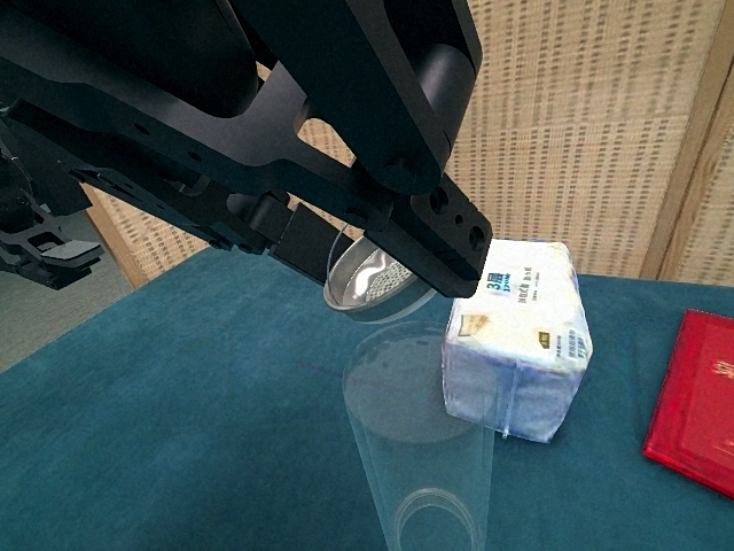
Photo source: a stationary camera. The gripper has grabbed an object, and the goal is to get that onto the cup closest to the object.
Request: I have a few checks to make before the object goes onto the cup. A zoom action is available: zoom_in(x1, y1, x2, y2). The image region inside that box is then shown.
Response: zoom_in(200, 180, 550, 530)
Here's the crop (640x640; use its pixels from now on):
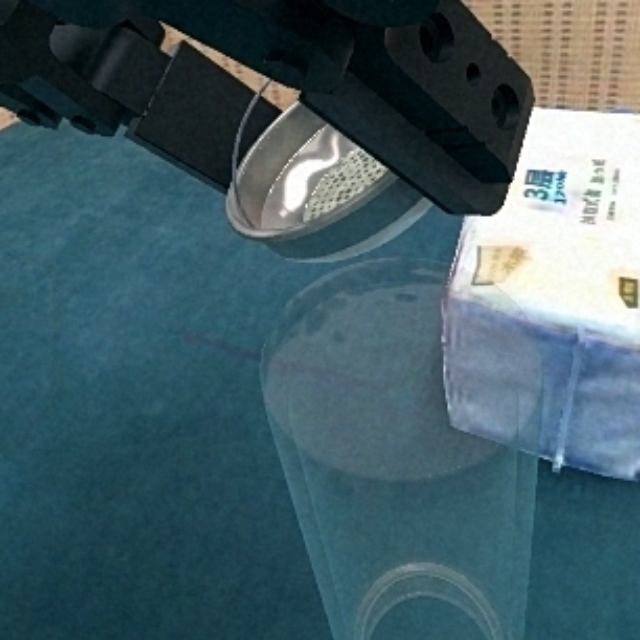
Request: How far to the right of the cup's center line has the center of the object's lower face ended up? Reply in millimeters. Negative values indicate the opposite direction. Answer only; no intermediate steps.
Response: -1
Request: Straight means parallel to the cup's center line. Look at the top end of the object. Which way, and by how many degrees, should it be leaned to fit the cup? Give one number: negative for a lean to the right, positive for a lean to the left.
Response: -26.5°
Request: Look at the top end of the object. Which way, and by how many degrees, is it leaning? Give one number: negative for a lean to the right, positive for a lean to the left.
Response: +26.5°
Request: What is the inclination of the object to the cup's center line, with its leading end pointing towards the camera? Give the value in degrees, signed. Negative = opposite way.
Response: -1.5
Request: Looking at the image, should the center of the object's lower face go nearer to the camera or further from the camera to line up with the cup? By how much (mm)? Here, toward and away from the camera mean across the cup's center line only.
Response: 0 mm
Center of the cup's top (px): (395, 347)
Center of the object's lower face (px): (374, 186)
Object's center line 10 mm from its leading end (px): (346, 150)
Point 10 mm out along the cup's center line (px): (391, 317)
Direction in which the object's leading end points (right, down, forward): [0.58, 0.69, 0.44]
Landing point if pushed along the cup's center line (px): (392, 347)
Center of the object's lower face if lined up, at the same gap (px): (377, 186)
